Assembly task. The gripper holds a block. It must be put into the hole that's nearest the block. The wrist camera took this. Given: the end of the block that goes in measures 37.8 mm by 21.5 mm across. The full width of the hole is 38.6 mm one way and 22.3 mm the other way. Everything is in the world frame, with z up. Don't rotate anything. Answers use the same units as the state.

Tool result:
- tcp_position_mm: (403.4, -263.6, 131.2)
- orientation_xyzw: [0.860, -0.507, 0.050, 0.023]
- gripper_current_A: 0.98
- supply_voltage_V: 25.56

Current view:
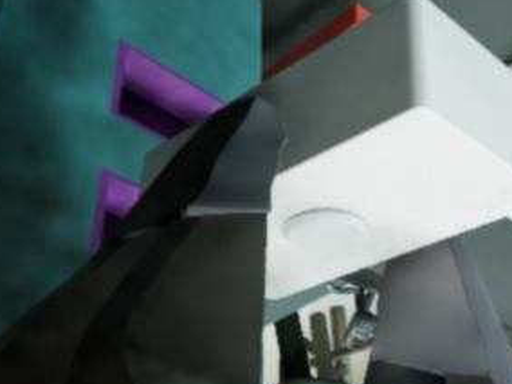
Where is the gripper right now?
(403.4, -263.6, 131.2)
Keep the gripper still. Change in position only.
(0.0, 0.0, 0.0)
